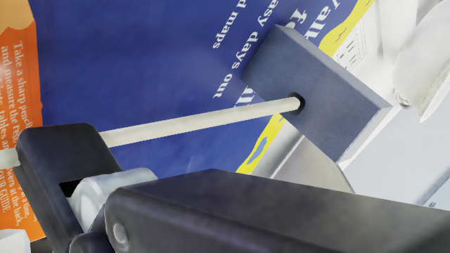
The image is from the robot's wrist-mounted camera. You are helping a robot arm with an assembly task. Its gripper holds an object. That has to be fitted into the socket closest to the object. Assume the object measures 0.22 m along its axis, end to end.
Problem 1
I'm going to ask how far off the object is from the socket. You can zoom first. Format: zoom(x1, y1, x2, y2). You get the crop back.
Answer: zoom(250, 60, 350, 160)
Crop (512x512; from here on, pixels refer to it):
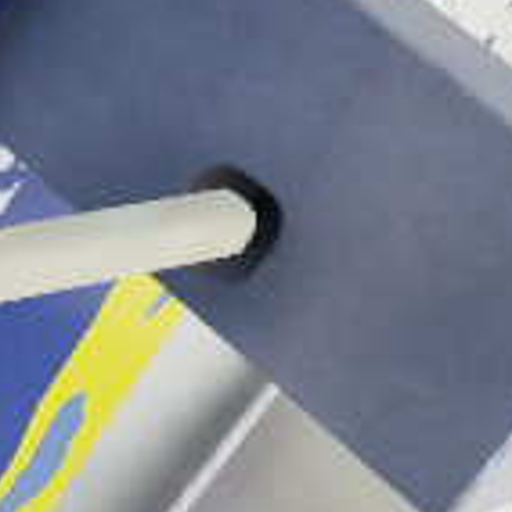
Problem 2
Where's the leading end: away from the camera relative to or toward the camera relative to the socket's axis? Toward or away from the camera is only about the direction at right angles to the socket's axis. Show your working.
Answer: Leading end at [230, 221], socket at [225, 224]
Gap along the axis ≈ 7.9 mm
Pushed straight in, it lands at [266, 218]
Its miss has a component of 41.2 px toward the camera
Scale that way ≈ 10.03 px/mm
Offset = 41.2 / 10.03 = 4.1 mm
Answer: Toward
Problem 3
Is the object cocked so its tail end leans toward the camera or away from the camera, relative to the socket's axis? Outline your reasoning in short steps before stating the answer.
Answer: Leading end at [230, 221]
20 mm back along its center line: [93, 247]
If it were straight, that would be at [127, 229]
The difference has a component of 37.1 px away from the camera
At about 10.82 px/mm, that's 37.1 / 10.82 = 3.4 mm
Its tail end leans asin(3.4 / 20) = 10° that way, so its leading end points toward the camera
Answer: Away
